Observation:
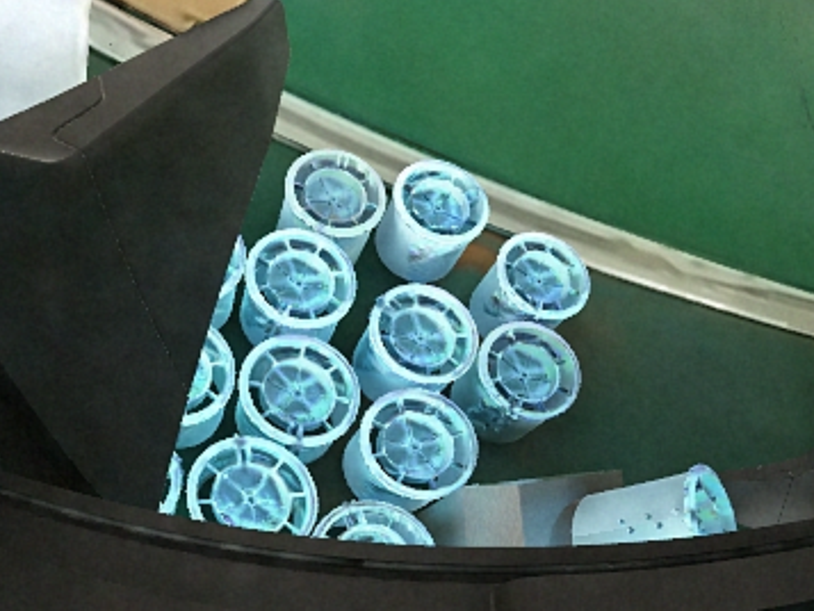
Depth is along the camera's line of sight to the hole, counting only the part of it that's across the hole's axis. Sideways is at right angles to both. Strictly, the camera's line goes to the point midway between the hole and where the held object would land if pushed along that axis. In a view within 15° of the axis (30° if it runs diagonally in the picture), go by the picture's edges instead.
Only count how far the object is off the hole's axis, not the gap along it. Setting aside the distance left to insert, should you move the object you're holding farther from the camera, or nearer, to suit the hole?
Nearer
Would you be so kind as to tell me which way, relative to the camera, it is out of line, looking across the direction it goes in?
Away from the camera
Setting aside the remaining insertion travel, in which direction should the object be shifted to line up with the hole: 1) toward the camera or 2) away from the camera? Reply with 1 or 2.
1
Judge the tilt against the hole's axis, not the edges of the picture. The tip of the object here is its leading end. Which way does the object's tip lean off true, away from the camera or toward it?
Toward
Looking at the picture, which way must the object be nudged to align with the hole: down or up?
Down
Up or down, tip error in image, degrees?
Down 7°
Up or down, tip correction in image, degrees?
Up 7°
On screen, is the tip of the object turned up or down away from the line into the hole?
down
